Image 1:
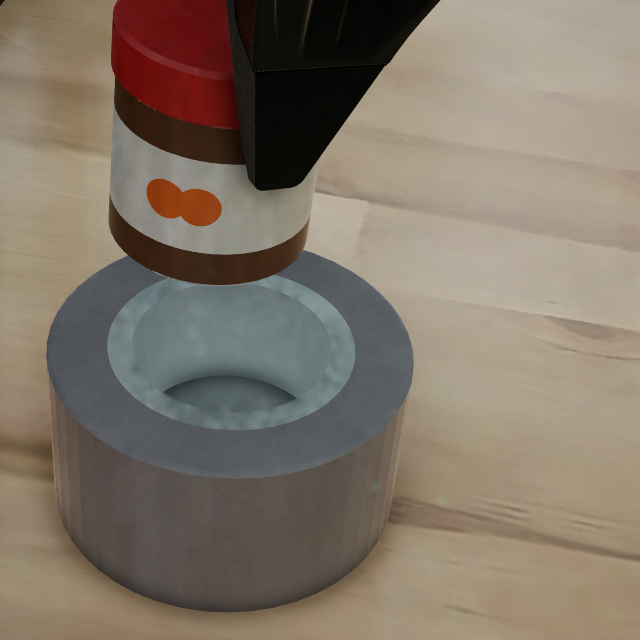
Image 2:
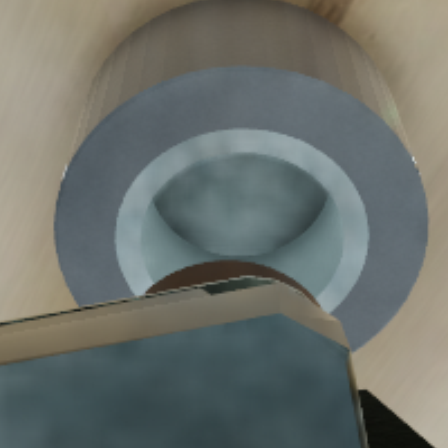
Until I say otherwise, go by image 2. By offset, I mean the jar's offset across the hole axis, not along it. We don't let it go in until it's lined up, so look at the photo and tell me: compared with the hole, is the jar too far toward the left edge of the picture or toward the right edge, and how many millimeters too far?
Toward the left edge, 4 mm
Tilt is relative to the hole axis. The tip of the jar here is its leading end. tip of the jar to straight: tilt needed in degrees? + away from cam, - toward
-3.2°
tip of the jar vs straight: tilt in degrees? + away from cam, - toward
+3.2°
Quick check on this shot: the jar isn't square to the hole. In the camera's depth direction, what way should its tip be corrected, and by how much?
Toward the camera, 3.2°
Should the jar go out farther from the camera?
No
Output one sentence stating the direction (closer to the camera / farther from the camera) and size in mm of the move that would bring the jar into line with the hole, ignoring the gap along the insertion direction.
Move it 6 mm closer to the camera.
